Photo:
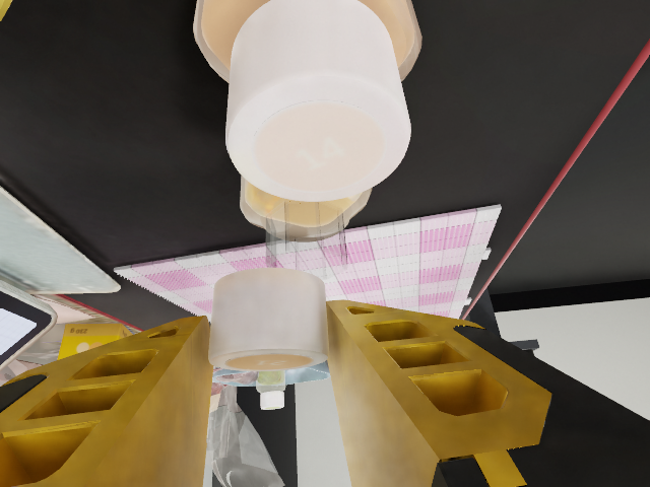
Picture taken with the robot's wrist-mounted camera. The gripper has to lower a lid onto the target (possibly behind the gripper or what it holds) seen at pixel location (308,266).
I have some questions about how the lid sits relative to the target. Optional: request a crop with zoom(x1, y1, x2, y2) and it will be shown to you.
zoom(100, 190, 350, 440)
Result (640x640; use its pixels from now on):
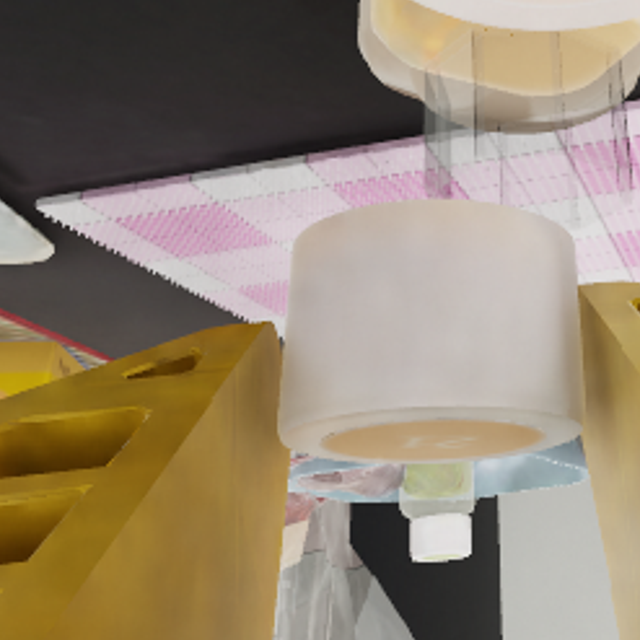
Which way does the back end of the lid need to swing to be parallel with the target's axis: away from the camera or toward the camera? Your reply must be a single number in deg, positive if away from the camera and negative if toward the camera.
0.0
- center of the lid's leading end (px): (436, 251)
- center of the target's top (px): (532, 196)
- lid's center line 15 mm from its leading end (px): (435, 400)
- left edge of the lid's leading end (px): (294, 255)
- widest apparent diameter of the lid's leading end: 283 px
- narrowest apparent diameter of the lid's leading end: 100 px
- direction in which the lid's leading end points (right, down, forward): [-0.06, -0.89, 0.46]
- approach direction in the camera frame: [-0.07, -0.89, 0.46]
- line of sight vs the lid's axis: 69.3 degrees
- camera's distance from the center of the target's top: 10.2 cm
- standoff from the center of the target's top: 6 mm
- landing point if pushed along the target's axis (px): (436, 196)
